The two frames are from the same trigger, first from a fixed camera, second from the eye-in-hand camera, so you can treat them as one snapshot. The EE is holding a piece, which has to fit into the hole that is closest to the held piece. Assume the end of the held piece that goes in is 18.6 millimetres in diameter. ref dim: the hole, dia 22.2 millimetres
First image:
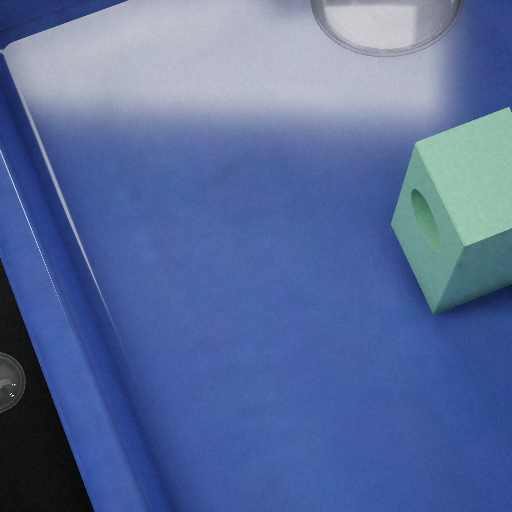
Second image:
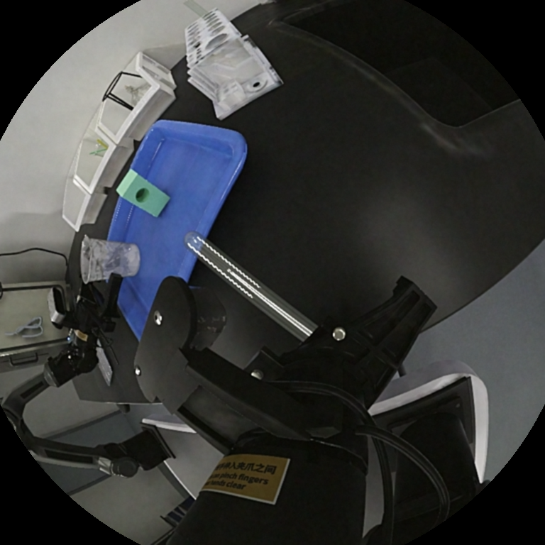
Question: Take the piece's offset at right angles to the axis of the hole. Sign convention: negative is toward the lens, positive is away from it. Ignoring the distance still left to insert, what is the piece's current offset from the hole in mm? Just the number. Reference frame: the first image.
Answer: -12.2

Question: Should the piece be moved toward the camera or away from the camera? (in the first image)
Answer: away from the camera

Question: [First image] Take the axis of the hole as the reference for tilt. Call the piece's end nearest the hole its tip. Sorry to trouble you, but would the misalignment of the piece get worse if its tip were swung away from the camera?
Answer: No

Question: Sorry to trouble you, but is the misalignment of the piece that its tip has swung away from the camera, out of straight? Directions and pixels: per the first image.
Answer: No

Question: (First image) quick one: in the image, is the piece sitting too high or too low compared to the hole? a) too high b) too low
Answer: a

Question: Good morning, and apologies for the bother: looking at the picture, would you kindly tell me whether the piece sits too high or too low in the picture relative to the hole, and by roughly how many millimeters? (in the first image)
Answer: Too high, by 1.9 mm

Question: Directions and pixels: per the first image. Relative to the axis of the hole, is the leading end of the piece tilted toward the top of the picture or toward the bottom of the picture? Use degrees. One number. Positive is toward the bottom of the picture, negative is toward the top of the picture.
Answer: -3

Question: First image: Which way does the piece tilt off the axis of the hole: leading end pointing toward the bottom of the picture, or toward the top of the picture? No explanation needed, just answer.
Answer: up
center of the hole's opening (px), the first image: [425, 220]
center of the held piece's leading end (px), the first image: [21, 370]
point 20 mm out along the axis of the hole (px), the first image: [370, 241]
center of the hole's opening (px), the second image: [142, 195]
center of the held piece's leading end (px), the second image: [186, 235]
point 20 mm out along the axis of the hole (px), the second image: [147, 199]
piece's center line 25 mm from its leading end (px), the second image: [205, 250]
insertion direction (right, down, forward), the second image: [-0.76, -0.56, 0.34]
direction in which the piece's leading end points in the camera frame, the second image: [-0.79, -0.61, 0.06]
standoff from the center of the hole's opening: 139.4 mm
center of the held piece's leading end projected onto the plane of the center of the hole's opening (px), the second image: [137, 190]
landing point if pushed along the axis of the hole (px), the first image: [432, 211]

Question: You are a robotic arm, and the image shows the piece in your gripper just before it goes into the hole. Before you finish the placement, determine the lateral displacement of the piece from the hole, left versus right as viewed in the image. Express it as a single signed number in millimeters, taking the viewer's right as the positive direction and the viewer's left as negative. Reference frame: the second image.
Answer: -3.8 mm

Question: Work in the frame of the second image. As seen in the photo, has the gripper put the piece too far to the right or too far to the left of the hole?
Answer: It has put it too far to the left.
